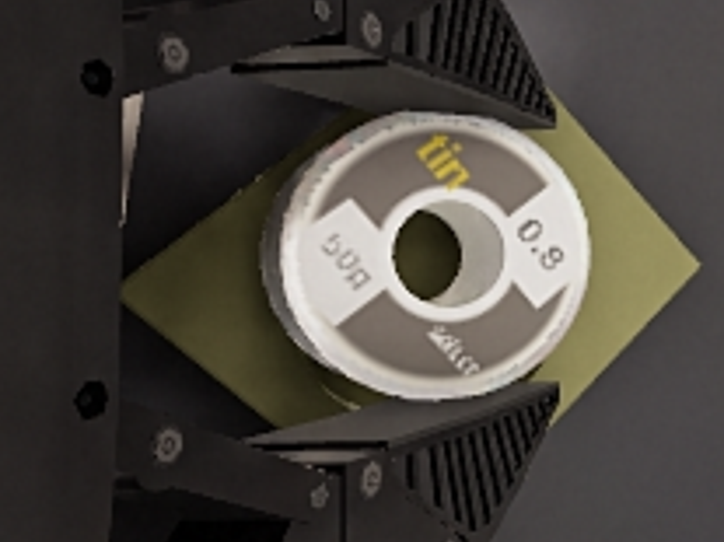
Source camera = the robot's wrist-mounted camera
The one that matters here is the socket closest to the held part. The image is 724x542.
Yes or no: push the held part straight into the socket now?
No. Swing the held part's rear end 2 degrees left, pivoting on its leading end. Shift the held part 6.0 mm right and 10.5 mm down in the image. Then guide it straight in.
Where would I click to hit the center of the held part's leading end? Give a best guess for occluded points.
(412,255)
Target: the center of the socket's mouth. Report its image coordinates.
(436,300)
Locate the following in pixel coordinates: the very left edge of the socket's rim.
(287,307)
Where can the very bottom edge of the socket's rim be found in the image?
(435,429)
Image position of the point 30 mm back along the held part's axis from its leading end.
(450,256)
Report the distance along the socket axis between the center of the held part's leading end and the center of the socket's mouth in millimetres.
Hard to tell when looking along the axis: probably 0 to 12 mm. A look from the side would settle it.
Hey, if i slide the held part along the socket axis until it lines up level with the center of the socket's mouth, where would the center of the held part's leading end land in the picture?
(408,255)
